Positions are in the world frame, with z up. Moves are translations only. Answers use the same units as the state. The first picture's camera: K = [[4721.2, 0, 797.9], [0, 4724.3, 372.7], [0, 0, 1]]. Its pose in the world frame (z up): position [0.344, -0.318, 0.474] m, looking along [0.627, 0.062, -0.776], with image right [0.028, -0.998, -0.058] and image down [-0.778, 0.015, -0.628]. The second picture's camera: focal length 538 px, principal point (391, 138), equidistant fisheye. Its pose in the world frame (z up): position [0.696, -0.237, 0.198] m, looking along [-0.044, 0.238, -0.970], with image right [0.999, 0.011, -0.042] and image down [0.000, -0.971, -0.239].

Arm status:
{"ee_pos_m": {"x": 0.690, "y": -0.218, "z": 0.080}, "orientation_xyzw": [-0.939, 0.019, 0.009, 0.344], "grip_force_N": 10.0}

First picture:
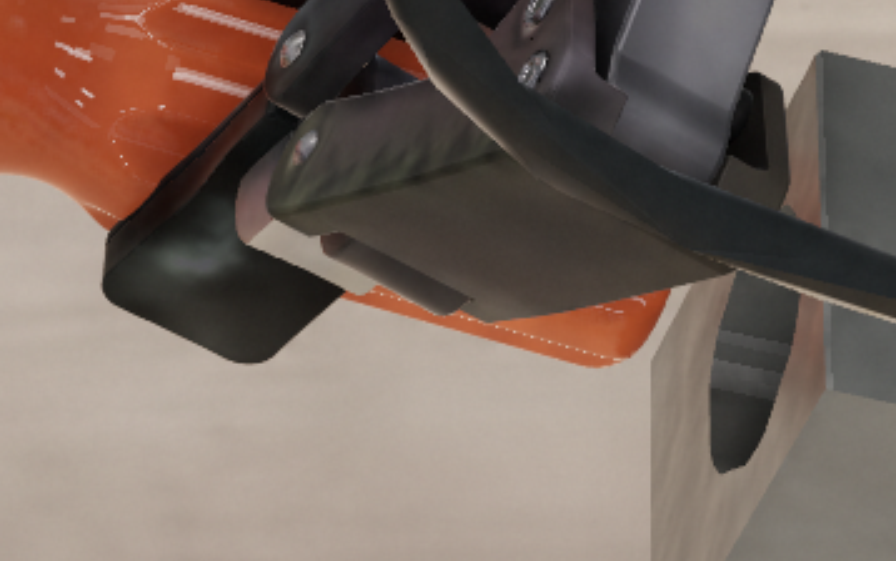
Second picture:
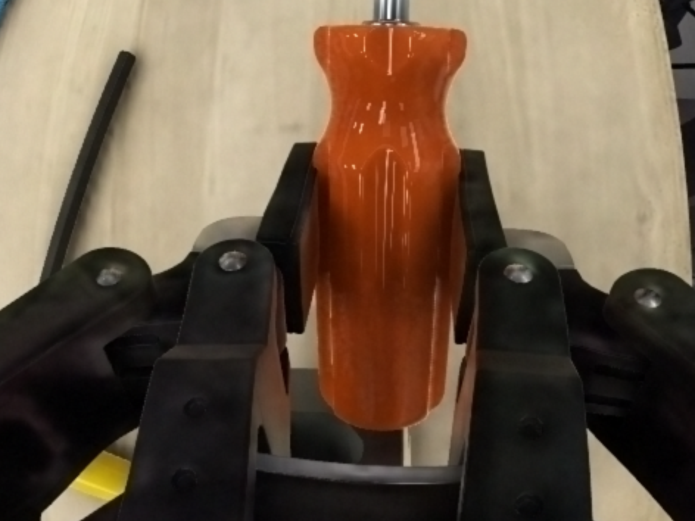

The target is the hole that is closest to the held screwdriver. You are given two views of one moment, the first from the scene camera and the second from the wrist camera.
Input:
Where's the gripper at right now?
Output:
{"x": 0.690, "y": -0.218, "z": 0.080}
